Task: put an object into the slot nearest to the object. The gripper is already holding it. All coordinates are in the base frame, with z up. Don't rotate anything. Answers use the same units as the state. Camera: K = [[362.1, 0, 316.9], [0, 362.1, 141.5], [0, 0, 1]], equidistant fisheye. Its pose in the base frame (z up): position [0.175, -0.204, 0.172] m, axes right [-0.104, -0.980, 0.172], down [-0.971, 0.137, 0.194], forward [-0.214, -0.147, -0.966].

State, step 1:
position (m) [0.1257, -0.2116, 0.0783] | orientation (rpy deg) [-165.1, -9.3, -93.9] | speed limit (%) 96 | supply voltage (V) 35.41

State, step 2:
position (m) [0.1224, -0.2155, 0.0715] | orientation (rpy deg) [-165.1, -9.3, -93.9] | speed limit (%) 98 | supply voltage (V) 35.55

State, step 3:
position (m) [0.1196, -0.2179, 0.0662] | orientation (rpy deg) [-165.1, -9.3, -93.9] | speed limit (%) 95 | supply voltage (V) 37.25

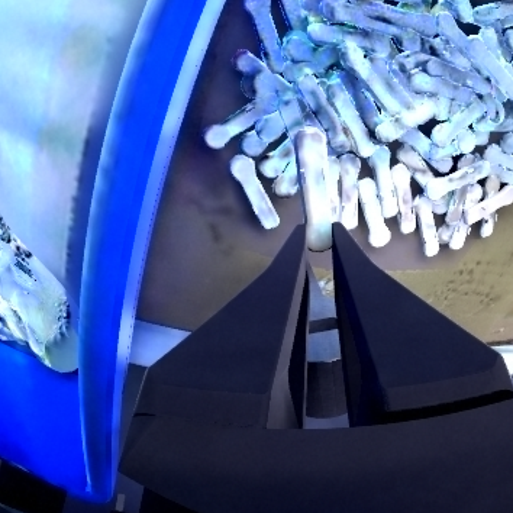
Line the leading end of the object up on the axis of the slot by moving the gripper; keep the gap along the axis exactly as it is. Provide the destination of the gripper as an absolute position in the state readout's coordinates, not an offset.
[0.1197, -0.2138, 0.0662]
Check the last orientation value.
[-165.1, -9.3, -93.9]
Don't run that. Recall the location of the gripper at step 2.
[0.1224, -0.2155, 0.0715]
